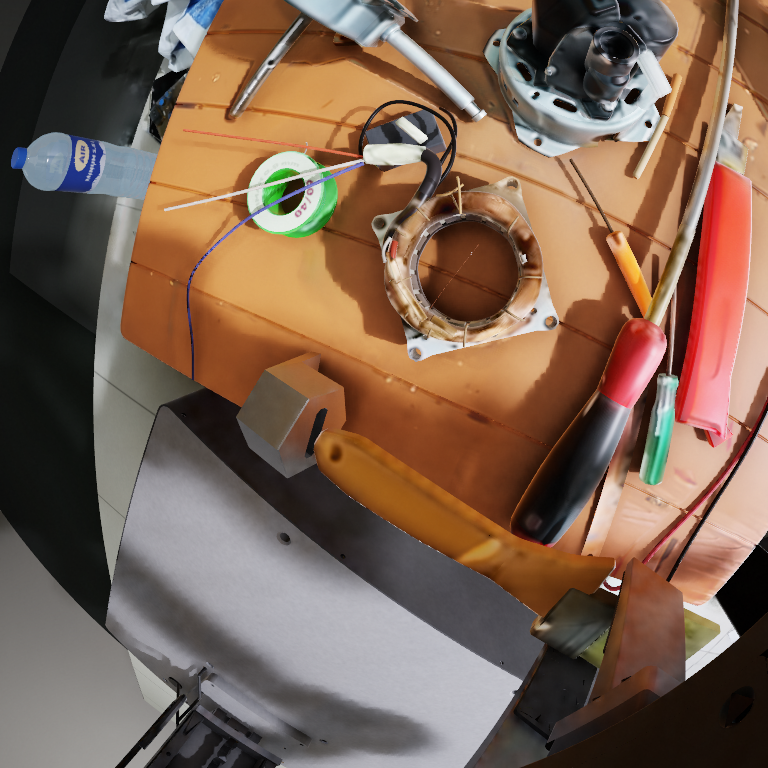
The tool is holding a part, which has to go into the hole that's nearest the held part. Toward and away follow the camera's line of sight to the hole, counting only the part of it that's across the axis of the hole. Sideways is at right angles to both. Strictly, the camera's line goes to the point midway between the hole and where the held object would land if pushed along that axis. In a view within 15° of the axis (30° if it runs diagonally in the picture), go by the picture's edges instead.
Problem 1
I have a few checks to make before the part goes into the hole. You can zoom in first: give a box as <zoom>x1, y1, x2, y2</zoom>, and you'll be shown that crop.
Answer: <zoom>280, 290, 590, 600</zoom>
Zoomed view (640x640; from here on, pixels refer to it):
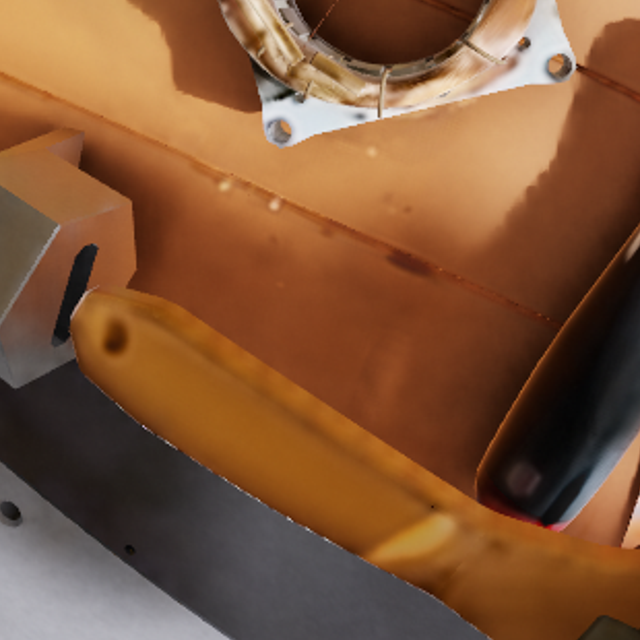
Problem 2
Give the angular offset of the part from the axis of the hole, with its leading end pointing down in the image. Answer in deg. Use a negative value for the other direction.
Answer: -1
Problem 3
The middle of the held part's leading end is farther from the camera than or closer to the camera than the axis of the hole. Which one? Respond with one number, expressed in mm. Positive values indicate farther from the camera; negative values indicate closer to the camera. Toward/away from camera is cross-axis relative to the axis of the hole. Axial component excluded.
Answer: -13
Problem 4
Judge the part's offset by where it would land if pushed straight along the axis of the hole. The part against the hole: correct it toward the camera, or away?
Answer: away
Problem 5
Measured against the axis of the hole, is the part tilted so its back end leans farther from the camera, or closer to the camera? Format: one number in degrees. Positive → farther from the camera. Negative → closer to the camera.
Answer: 0
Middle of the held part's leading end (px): (76, 309)
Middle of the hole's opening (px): (73, 296)
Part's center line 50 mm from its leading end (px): (286, 451)
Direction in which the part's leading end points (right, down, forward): [-0.80, -0.47, 0.37]
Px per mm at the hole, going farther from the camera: 2.0
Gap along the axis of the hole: 9 mm
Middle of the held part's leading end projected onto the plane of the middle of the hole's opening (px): (45, 287)
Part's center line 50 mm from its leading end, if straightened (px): (287, 449)
